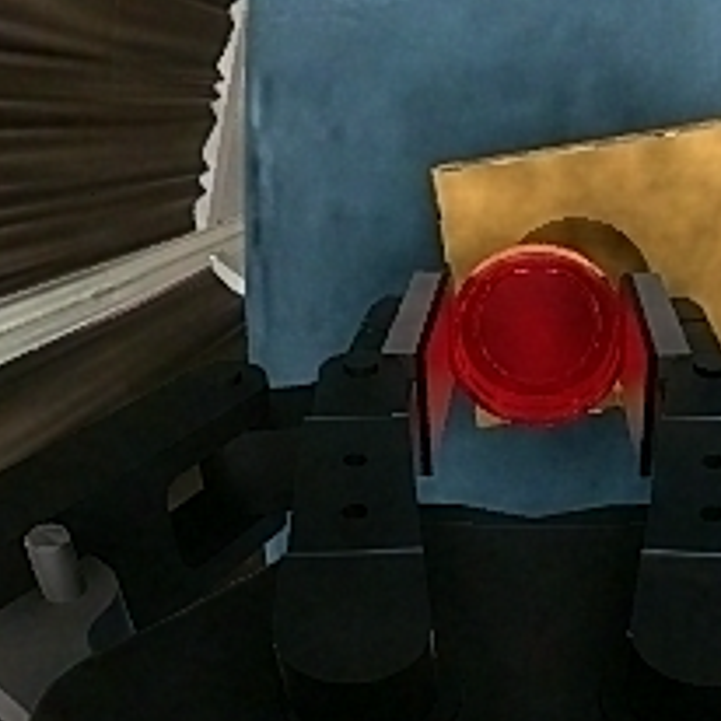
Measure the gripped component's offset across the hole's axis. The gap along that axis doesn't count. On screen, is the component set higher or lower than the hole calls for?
higher
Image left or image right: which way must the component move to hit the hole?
Image right
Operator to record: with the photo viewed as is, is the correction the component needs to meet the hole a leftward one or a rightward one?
Rightward
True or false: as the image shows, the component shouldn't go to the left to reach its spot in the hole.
True
